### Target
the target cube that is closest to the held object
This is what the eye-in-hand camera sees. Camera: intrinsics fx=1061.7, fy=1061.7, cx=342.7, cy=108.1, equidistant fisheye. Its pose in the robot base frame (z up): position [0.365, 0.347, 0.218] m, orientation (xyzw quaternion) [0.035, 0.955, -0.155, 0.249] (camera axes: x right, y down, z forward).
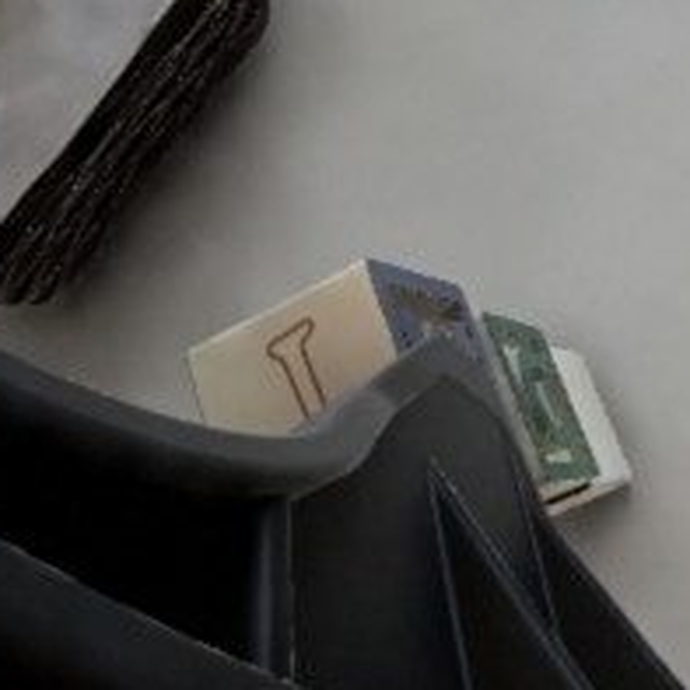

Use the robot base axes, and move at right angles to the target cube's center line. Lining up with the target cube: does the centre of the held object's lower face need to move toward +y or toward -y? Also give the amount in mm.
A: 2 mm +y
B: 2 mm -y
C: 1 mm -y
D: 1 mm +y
A

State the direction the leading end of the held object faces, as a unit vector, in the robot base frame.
[-0.03, -0.01, -1.00]

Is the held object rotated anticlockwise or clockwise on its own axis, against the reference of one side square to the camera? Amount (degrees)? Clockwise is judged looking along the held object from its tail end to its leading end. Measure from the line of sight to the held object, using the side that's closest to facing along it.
Anticlockwise, 24°

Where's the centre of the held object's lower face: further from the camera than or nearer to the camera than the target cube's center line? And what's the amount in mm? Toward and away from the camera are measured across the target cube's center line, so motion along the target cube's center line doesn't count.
Nearer, 1 mm

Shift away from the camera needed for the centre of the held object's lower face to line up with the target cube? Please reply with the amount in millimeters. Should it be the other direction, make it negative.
1

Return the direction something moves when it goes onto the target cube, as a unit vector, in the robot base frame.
[0.00, 0.00, -1.00]

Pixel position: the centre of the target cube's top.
[432, 432]

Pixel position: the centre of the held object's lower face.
[408, 416]

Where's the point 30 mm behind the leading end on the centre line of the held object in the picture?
[298, 412]

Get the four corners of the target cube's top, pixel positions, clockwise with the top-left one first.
[325, 384], [481, 308], [550, 482], [382, 550]

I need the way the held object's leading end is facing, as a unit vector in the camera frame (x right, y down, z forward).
[0.52, 0.26, 0.81]

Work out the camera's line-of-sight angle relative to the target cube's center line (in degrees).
24°

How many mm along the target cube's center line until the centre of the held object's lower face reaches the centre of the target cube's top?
10 mm

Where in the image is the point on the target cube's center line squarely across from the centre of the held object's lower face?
[403, 431]

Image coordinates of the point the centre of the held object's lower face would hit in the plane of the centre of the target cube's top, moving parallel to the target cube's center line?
[437, 418]
